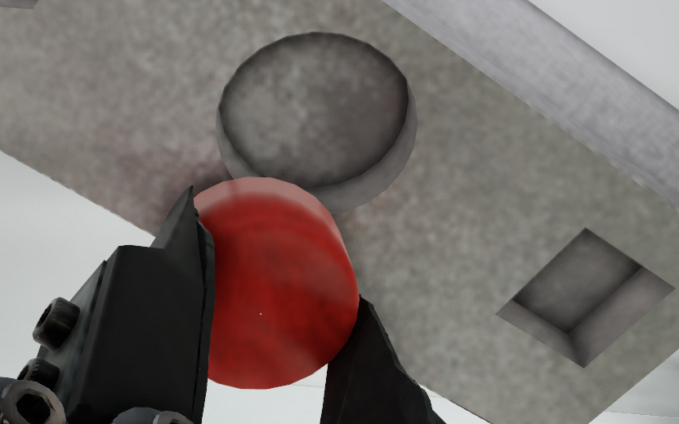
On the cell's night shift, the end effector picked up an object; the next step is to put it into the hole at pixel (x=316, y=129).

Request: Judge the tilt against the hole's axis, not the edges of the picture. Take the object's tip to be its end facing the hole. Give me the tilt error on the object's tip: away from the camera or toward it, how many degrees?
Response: Away from the camera, 6°

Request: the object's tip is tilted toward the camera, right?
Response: no

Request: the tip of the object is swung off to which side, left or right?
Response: left

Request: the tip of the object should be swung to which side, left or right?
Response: right

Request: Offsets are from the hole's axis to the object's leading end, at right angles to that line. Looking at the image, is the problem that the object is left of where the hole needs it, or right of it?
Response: It's left of it.

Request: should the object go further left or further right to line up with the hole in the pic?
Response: further right

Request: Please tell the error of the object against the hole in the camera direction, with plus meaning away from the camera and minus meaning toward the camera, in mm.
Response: +21.3 mm
